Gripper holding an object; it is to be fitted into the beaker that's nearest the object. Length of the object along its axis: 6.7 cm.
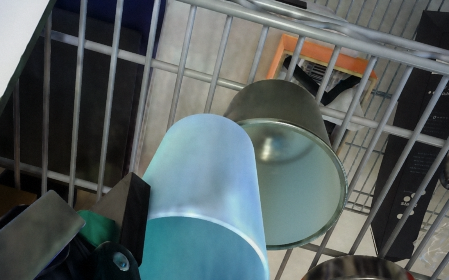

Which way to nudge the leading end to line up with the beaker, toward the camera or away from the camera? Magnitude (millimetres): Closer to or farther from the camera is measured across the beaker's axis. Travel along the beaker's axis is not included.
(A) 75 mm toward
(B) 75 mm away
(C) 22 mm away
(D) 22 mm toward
C

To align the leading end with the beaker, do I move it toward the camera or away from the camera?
away

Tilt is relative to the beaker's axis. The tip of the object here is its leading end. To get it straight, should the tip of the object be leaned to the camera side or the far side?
Lean it 2° to the far side.

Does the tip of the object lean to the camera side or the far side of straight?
It leans to the camera side, by 2°.

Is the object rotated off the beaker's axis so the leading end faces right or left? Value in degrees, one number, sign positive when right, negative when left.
-5
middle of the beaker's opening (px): x=265, y=191
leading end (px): x=208, y=152
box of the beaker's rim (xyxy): [189, 123, 344, 248]
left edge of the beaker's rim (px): x=190, y=175
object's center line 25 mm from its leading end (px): x=202, y=189
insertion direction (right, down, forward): [0.14, -0.53, 0.84]
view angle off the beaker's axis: 36°
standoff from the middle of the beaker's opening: 11 mm
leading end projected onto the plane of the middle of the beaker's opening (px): x=212, y=140
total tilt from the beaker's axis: 5°
